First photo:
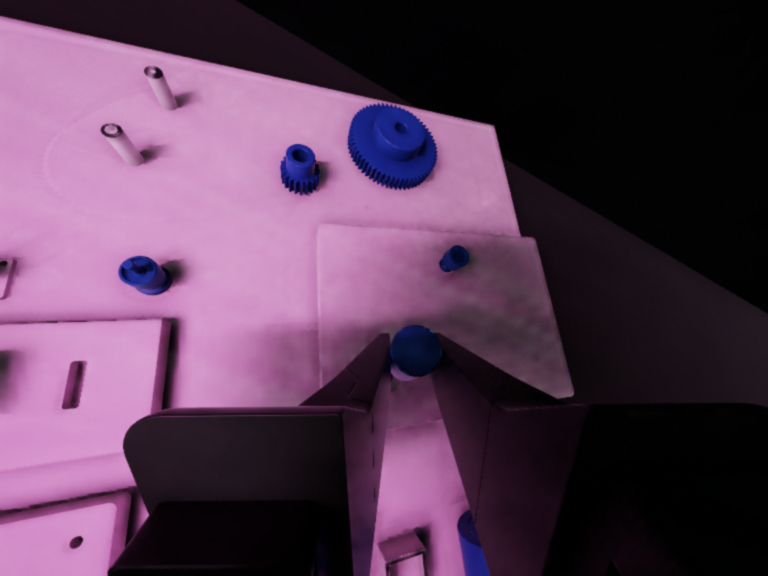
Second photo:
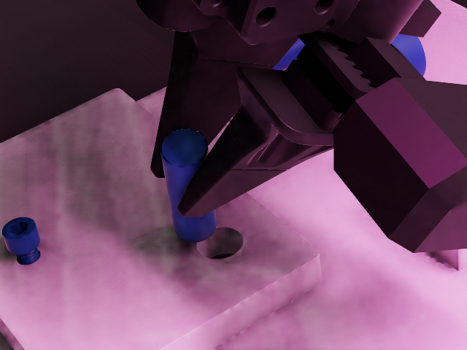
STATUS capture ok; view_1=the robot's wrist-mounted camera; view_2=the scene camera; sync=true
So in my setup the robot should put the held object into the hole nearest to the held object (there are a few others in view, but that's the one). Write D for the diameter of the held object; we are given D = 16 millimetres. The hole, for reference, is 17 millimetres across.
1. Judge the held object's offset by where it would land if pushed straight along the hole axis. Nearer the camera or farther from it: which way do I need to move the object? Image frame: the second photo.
Nearer the camera.
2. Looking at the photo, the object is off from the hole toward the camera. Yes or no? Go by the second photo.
No
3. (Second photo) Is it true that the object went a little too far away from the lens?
Yes
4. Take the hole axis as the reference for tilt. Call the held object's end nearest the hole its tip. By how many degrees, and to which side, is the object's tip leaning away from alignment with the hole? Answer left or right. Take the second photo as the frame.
2 degrees, left
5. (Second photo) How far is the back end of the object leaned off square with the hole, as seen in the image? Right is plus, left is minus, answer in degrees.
2°
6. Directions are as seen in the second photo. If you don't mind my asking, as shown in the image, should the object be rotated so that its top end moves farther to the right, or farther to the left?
Its top end should move 2° farther to the left.
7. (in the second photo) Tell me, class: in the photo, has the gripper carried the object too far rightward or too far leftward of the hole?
It has carried it too far leftward.
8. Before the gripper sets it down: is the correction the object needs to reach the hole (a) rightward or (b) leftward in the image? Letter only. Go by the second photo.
a
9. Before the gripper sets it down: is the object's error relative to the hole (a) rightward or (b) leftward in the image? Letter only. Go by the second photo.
b
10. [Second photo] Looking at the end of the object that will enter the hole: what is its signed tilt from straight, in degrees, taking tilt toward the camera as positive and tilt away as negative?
-18°
